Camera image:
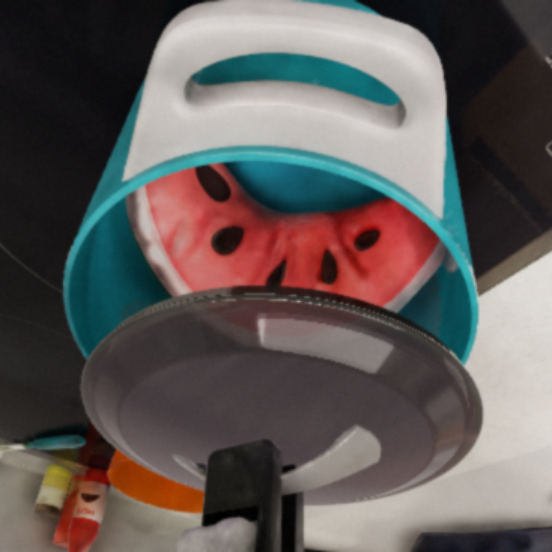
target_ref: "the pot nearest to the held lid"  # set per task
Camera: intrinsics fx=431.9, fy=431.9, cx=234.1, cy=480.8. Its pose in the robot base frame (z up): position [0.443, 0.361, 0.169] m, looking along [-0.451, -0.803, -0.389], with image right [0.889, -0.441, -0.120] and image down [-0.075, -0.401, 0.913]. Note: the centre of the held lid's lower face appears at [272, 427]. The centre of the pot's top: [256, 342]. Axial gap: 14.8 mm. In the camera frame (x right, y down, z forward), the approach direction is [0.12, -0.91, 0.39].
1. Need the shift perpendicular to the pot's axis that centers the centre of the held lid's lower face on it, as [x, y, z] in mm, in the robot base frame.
[2.4, 21.4, 0.0]
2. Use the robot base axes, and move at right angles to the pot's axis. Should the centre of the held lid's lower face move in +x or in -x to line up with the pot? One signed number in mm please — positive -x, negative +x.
-2
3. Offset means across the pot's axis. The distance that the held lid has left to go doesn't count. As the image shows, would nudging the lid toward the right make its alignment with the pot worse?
Yes
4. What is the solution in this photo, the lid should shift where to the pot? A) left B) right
A
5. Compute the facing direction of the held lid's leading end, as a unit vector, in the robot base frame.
[0.02, 0.01, -1.00]
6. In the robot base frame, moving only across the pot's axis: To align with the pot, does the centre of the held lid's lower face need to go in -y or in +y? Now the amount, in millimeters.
+y, 21 mm
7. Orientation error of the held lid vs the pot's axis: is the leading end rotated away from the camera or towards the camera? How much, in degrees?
Towards, 1 degree
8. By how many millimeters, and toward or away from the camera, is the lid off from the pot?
20 mm away from the camera.
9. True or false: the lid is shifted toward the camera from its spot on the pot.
False
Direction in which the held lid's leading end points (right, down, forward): [0.13, -0.92, 0.38]
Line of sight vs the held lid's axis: 60 degrees
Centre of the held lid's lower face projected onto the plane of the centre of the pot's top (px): [276, 387]
